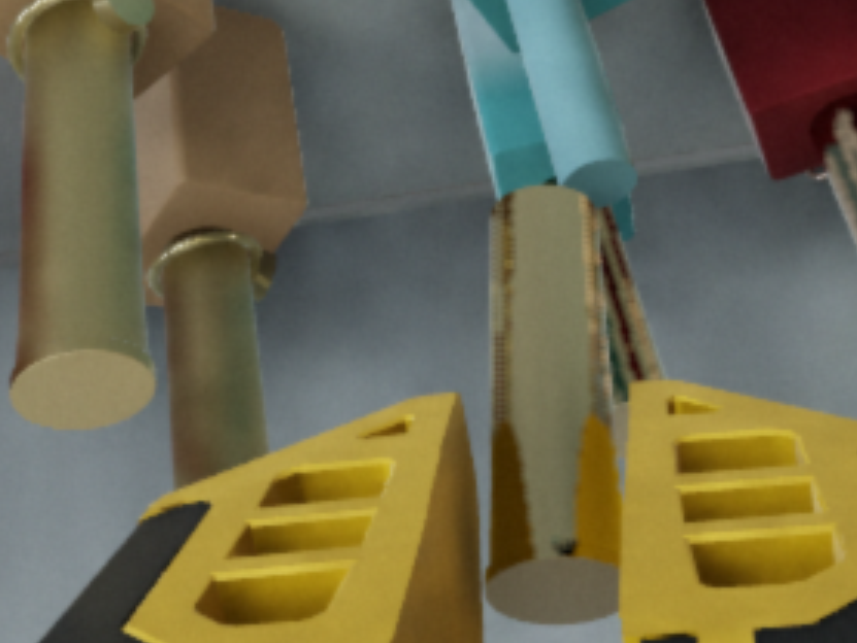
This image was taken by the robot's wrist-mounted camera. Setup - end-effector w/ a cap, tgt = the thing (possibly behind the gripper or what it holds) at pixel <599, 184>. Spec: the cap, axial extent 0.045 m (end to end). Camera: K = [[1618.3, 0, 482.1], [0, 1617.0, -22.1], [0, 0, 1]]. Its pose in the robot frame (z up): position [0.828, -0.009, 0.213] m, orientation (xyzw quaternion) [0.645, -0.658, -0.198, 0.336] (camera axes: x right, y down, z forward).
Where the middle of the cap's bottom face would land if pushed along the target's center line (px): [537, 196]
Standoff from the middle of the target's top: 0.3 cm
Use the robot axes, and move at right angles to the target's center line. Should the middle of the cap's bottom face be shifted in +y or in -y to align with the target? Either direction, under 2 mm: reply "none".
-y
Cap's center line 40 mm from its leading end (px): [558, 545]
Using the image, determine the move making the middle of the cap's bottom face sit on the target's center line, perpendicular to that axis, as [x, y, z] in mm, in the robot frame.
[0.9, -7.3, 0.0]
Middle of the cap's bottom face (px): [543, 217]
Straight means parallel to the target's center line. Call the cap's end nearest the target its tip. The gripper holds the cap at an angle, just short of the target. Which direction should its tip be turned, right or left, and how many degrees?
Left, 10.0 degrees
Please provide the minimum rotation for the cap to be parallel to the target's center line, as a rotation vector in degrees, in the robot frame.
[10, 1, 0]
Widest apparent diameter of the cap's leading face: 108 px
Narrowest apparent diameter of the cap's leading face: 65 px
